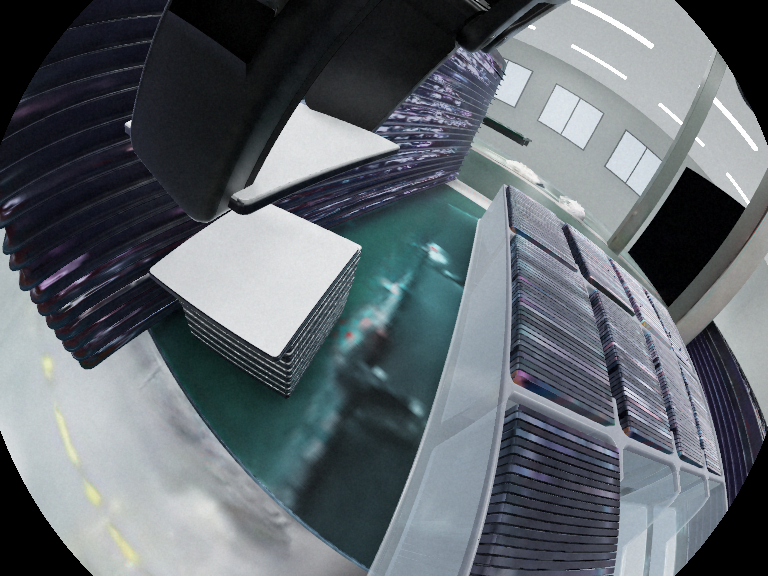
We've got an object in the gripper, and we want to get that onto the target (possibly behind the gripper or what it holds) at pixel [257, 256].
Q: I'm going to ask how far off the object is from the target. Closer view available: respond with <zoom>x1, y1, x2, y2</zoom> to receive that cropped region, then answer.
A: <zoom>0, 0, 450, 450</zoom>
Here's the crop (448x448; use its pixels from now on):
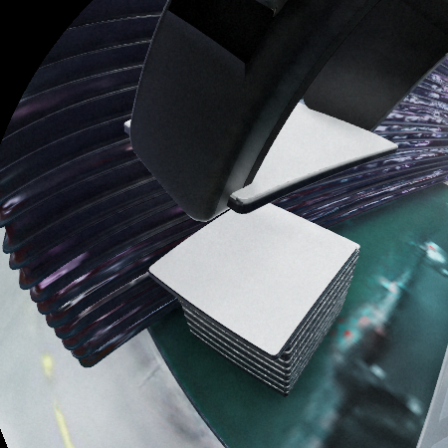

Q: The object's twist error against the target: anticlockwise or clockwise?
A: The twist error is clockwise.

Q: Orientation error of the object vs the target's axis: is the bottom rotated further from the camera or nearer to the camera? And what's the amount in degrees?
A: 1.8° further

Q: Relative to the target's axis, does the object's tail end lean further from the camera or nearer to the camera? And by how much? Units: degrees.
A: 1.8° nearer

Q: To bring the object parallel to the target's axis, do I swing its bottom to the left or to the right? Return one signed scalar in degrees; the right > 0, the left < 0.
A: 1.6

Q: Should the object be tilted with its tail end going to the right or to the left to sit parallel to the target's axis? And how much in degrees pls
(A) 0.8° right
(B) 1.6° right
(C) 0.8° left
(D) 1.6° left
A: D

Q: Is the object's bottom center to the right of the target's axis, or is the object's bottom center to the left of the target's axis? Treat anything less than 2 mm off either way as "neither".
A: neither

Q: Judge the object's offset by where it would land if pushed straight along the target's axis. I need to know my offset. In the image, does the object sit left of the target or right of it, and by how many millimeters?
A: Left of it, 1 mm

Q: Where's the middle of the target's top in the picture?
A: [256, 255]

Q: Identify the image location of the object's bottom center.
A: [262, 131]

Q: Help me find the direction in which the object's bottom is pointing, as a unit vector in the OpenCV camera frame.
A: [-0.35, 0.65, 0.67]

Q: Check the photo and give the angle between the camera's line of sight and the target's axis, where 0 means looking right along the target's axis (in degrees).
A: 48.8

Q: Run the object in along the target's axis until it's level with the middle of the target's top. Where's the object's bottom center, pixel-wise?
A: [253, 254]

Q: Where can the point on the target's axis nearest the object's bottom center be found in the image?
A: [267, 132]
